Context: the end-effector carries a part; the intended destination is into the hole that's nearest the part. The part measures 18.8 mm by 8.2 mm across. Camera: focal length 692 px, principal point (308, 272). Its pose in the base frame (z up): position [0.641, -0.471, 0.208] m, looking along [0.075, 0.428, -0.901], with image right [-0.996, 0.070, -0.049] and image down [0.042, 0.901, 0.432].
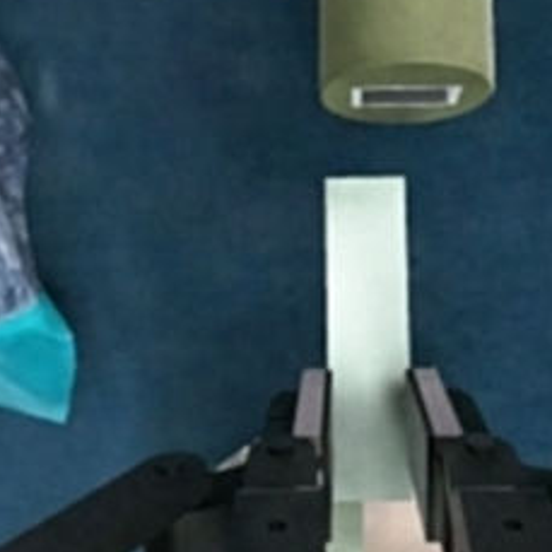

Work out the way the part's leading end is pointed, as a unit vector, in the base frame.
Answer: [-0.02, -0.85, -0.53]
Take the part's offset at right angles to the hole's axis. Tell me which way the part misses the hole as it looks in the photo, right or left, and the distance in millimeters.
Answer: Left, 10 millimeters
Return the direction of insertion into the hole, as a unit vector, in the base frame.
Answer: [-0.04, -0.85, -0.52]
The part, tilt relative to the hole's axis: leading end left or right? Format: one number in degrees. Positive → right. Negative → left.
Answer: -1
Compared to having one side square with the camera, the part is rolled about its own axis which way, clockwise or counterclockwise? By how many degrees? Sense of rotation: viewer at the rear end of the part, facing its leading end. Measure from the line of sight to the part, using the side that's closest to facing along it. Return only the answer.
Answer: 4° clockwise
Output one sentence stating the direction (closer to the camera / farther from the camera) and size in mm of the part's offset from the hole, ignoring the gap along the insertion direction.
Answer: The part is 14 mm farther from the camera.
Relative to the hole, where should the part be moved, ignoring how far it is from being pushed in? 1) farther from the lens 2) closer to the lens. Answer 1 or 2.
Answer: 2
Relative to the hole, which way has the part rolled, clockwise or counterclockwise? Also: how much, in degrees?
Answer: 3° clockwise
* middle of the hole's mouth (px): (405, 96)
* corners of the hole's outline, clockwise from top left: (360, 89), (453, 87), (447, 103), (360, 105)
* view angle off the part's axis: 76°
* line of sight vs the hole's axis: 70°
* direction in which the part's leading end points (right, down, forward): [-0.01, -0.99, 0.11]
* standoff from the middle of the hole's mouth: 16 mm
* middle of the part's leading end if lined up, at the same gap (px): (406, 166)
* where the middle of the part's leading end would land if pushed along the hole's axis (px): (363, 117)
